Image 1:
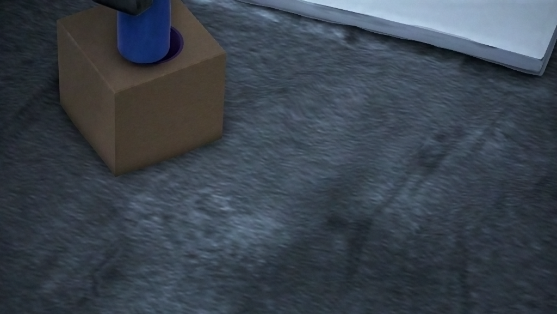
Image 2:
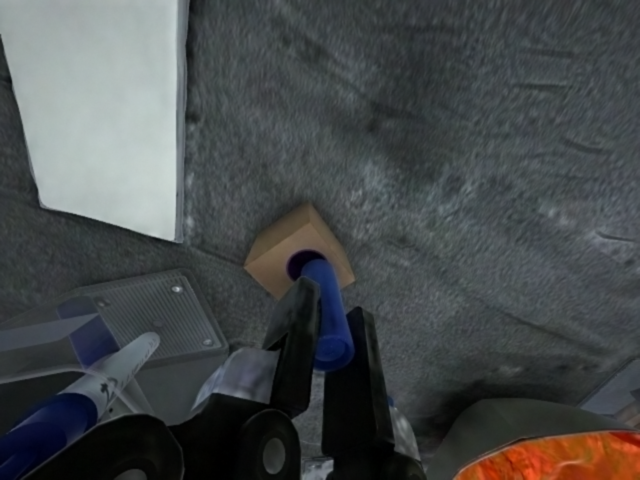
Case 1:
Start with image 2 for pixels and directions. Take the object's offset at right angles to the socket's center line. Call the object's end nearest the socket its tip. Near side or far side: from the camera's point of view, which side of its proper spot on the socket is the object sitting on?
Far side
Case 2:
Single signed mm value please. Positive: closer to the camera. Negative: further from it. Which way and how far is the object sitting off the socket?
-2.1
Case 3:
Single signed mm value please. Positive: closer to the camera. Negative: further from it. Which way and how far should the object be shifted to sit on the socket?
2.1
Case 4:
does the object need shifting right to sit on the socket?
no
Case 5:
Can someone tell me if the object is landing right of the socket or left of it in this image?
It's landing right of it.
